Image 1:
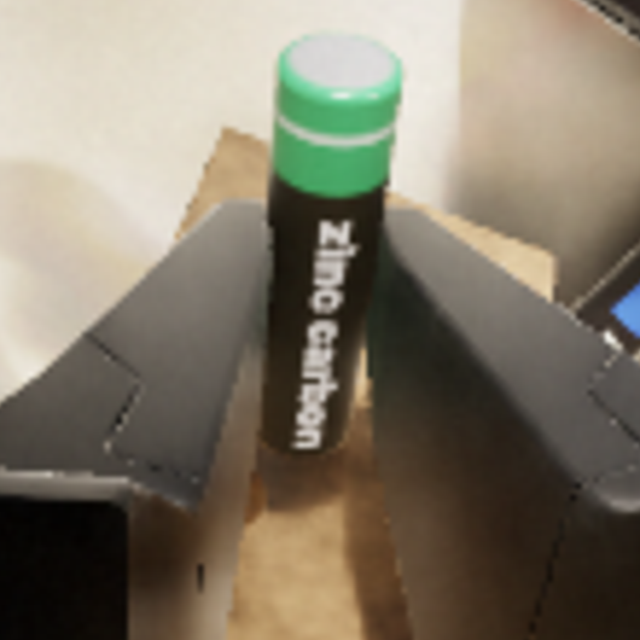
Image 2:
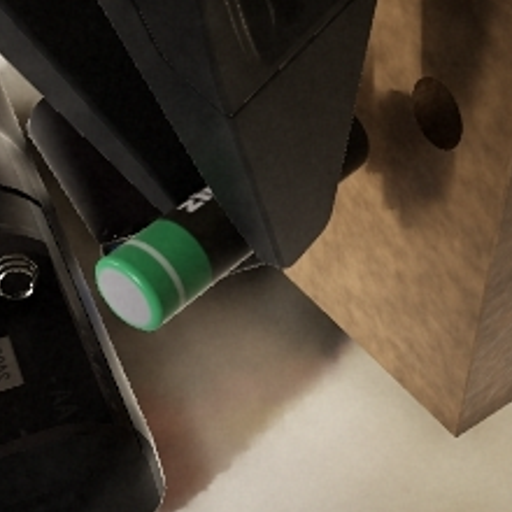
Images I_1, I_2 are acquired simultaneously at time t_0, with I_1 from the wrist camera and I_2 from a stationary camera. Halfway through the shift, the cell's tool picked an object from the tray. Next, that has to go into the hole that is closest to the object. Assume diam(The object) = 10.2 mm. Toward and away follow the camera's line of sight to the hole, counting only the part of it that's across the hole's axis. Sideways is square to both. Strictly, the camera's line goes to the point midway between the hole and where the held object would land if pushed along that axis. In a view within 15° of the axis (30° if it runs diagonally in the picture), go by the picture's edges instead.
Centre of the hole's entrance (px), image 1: (217, 488)
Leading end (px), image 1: (298, 430)
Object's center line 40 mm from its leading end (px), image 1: (336, 104)
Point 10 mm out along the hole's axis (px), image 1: (245, 435)
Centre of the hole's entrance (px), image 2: (436, 114)
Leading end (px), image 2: (347, 131)
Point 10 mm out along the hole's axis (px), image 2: (384, 137)
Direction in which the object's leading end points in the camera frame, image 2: [0.53, -0.60, 0.60]
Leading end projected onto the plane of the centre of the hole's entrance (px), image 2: (415, 101)
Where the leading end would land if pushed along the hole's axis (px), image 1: (259, 499)
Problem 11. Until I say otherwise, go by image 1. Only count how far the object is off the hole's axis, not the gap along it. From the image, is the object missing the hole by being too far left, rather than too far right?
No
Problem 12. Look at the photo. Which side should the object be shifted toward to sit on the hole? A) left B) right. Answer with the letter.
A
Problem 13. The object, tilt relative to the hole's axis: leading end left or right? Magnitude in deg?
Right, 14°
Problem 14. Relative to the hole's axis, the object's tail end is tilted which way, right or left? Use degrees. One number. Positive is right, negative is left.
-14
